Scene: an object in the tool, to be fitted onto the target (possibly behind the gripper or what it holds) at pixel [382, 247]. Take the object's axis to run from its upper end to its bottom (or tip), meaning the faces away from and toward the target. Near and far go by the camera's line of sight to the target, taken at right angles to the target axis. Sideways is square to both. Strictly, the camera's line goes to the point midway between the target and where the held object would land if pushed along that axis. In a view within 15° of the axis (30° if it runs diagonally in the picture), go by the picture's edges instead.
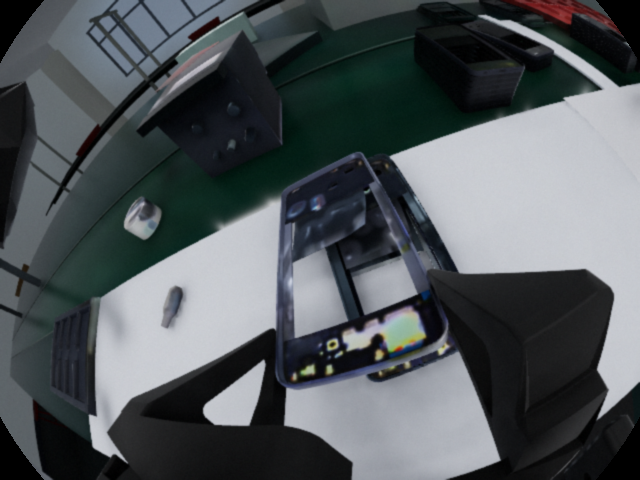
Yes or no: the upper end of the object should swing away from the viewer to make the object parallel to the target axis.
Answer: No

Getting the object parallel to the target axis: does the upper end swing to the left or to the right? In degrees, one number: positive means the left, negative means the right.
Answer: -2.0

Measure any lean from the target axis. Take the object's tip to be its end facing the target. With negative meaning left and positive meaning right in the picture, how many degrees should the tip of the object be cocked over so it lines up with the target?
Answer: -2.0°

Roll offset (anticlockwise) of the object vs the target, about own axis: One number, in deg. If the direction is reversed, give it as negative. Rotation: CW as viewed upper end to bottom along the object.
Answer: -2.3

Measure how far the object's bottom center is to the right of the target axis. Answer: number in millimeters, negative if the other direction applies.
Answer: -24

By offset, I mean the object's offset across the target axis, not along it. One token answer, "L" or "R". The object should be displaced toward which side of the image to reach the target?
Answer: R

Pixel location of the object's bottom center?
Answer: (337, 239)

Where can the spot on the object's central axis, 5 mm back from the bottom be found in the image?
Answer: (333, 234)

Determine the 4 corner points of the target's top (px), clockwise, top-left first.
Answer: (305, 187), (385, 150), (488, 337), (367, 386)

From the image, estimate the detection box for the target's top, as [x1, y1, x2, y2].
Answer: [305, 150, 488, 386]

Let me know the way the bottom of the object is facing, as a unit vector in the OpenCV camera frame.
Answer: [0.47, 0.63, 0.62]

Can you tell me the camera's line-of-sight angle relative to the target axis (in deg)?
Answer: 25.1

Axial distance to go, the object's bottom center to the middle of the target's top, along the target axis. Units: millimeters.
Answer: 28 mm

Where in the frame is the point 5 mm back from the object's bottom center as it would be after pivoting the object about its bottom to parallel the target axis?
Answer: (334, 236)

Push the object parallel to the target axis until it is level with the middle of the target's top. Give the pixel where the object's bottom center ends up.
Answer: (349, 256)

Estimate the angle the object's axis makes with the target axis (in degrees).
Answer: 18.0
